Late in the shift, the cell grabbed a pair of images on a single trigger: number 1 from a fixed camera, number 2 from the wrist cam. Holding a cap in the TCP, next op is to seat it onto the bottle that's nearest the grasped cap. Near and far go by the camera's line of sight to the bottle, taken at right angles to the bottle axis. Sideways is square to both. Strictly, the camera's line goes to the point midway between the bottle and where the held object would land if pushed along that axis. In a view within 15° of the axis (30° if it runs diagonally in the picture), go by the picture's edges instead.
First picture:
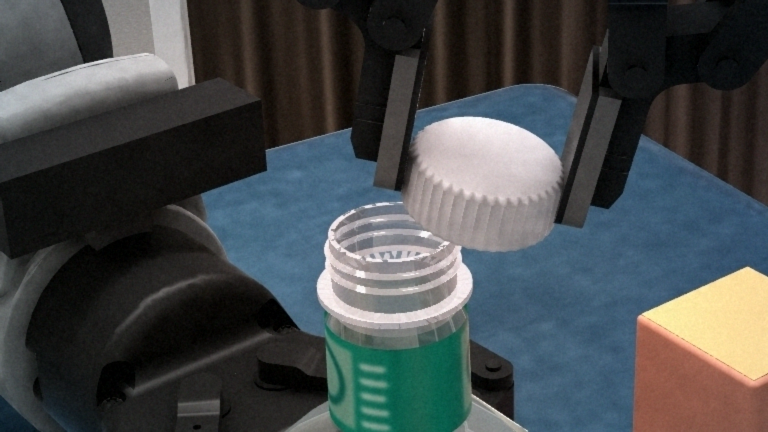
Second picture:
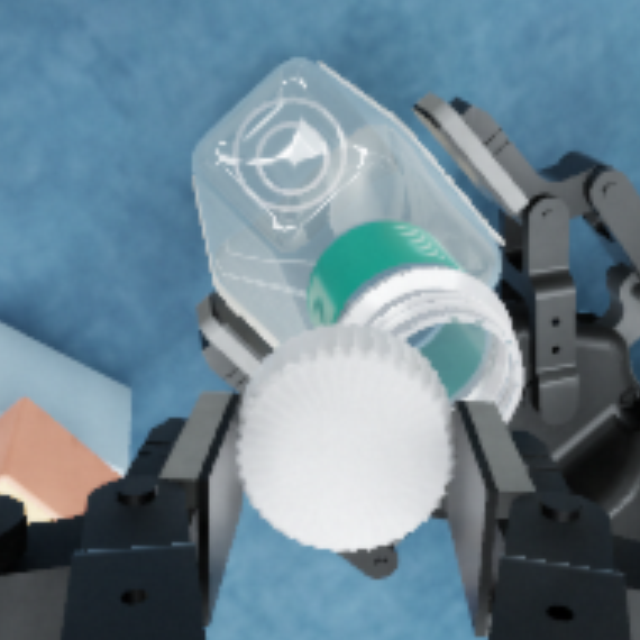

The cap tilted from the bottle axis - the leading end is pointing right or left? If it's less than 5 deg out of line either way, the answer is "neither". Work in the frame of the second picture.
Right
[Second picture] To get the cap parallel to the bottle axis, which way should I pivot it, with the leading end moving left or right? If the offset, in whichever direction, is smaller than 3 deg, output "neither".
Left
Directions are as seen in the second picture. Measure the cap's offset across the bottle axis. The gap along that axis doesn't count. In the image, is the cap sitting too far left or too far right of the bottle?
Left
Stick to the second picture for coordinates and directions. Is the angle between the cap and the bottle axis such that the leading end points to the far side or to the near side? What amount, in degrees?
Far side, 11 deg
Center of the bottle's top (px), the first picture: x=392, y=230
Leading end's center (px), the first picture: x=477, y=205
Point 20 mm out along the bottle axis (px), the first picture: x=388, y=154
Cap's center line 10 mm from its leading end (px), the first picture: x=486, y=170
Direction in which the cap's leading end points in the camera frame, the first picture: [-0.16, 0.81, 0.56]
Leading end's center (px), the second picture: x=345, y=421
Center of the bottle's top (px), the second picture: x=445, y=389
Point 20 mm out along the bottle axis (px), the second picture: x=482, y=444
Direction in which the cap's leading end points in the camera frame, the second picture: [0.02, -0.27, 0.96]
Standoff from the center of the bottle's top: 6 mm
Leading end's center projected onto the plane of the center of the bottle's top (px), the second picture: x=338, y=405
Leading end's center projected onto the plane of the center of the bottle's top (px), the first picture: x=478, y=228
